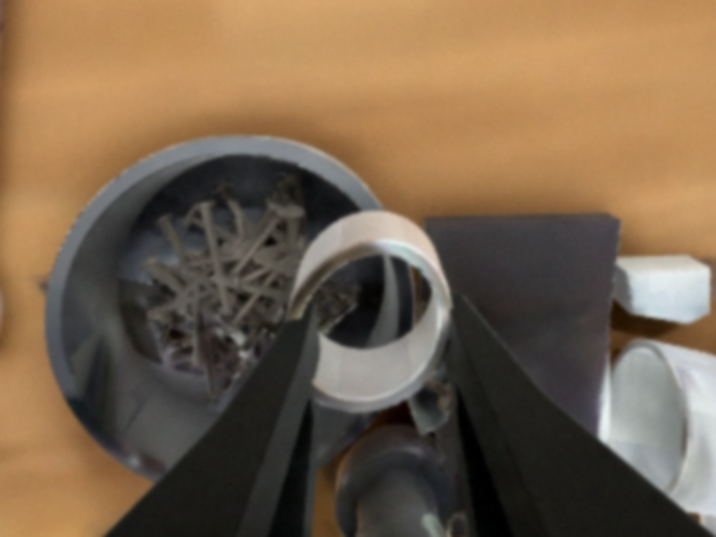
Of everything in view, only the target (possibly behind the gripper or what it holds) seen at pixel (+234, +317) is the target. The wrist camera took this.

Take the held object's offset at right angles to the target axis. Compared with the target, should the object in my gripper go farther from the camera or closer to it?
It should go farther from the camera.
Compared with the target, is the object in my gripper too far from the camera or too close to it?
It's too close to the camera.
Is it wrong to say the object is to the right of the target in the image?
No
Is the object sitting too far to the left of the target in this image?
No
